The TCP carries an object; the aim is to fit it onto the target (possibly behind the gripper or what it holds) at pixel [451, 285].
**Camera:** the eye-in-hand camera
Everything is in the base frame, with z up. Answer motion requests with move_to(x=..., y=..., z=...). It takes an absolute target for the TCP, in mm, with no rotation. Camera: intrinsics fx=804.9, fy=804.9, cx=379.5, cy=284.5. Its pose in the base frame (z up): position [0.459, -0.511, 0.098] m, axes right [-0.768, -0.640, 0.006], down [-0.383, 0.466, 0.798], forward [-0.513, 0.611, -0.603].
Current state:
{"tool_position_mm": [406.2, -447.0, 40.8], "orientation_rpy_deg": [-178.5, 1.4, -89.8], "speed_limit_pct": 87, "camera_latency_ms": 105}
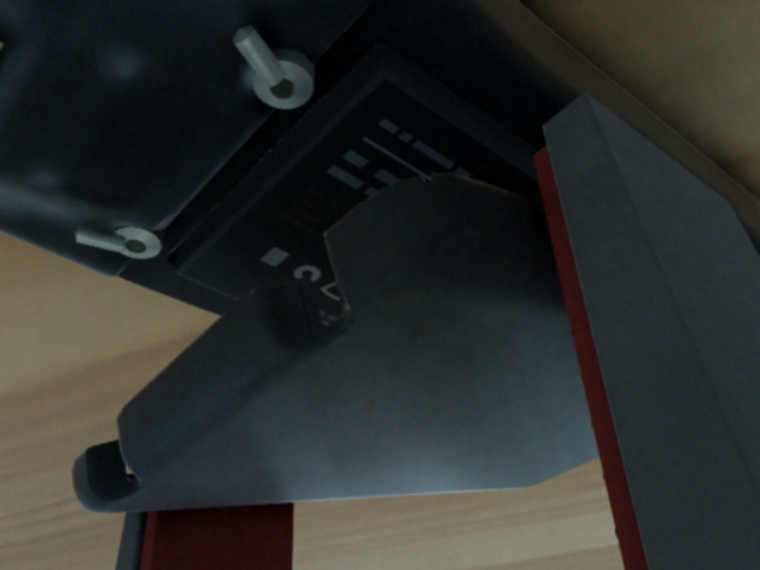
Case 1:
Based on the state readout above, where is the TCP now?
[406.2, -447.0, 40.8]
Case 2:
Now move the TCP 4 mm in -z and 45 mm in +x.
move_to(x=451.2, y=-447.0, z=36.8)
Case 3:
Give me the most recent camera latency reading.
105 ms
